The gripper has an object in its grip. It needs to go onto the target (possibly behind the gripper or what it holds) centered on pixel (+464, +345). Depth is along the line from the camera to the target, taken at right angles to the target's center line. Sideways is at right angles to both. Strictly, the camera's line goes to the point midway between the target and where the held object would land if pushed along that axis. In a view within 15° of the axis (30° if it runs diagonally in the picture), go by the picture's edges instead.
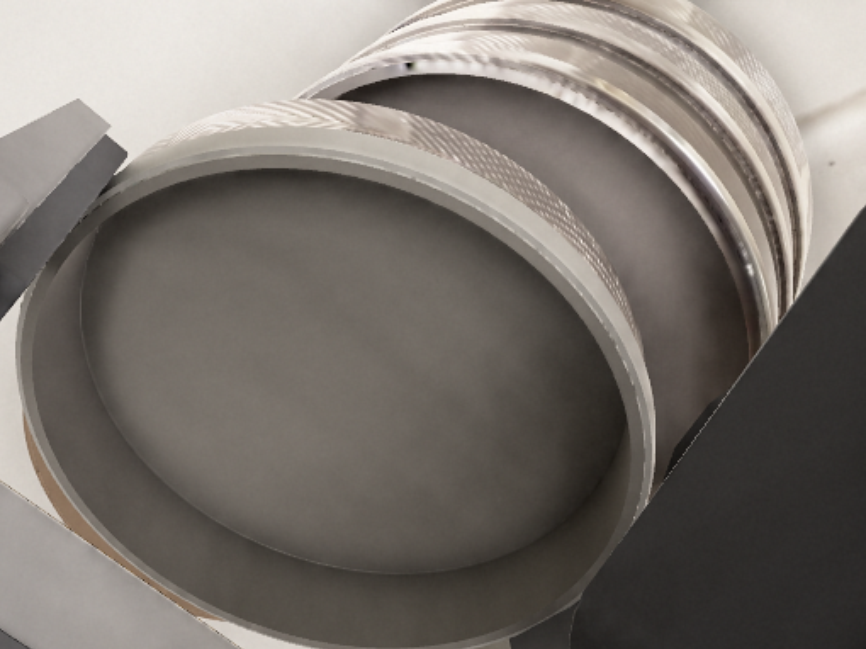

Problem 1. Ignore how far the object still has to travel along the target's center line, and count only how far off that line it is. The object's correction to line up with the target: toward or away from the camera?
Toward
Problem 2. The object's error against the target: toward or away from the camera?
Away
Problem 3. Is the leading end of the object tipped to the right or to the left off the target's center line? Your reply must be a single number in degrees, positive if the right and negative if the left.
-13
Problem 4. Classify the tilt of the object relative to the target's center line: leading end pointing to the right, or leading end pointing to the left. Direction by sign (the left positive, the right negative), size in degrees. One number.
+13
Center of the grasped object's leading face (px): (347, 373)
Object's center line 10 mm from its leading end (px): (327, 428)
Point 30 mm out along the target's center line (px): (358, 489)
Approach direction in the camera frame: [0.42, -0.51, 0.75]
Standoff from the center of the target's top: 10.6 mm
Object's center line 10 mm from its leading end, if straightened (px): (307, 418)
